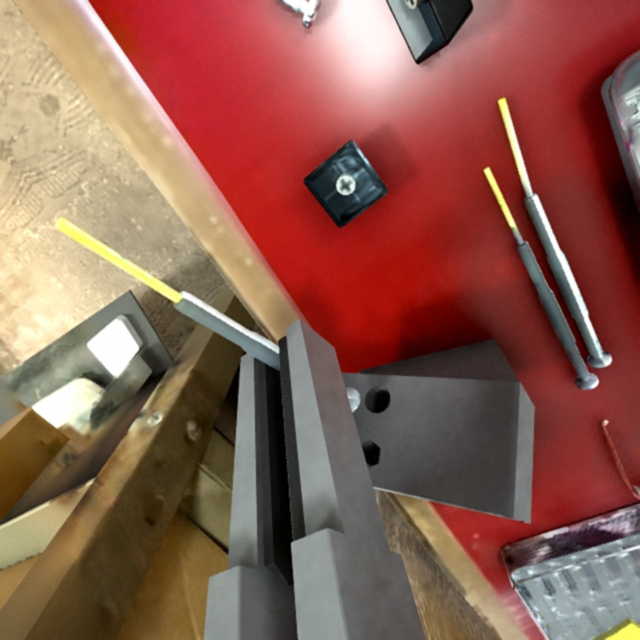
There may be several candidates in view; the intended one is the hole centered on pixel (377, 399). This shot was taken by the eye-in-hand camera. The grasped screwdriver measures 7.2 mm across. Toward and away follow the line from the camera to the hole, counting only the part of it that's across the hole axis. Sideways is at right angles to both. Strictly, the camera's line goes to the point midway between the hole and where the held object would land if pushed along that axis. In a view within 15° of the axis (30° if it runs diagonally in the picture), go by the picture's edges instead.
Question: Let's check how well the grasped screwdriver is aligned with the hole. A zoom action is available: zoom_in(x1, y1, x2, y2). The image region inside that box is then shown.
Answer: zoom_in(300, 370, 410, 480)
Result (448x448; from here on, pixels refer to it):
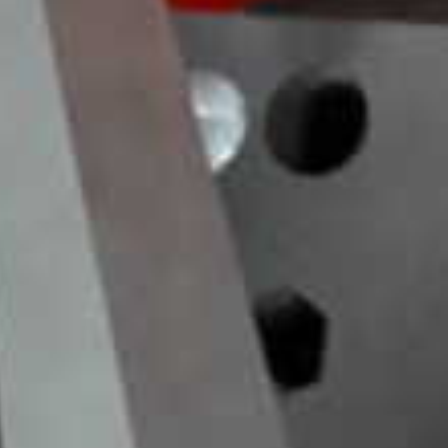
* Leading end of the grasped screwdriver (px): (204, 128)
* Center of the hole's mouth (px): (315, 120)
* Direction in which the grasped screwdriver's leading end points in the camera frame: [0.58, 0.45, 0.67]
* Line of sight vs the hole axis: 30°
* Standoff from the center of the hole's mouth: 0.55 cm
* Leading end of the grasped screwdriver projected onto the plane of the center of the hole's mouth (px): (241, 148)
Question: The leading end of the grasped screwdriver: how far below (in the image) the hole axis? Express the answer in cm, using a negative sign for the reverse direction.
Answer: 0.43
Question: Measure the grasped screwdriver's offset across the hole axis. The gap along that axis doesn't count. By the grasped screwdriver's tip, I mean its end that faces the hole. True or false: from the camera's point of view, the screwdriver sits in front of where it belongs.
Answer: False
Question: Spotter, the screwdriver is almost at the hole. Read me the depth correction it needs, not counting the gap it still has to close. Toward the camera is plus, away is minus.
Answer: +3.9 mm
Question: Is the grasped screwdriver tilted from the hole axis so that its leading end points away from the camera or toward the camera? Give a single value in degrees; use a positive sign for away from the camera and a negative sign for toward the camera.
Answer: -6
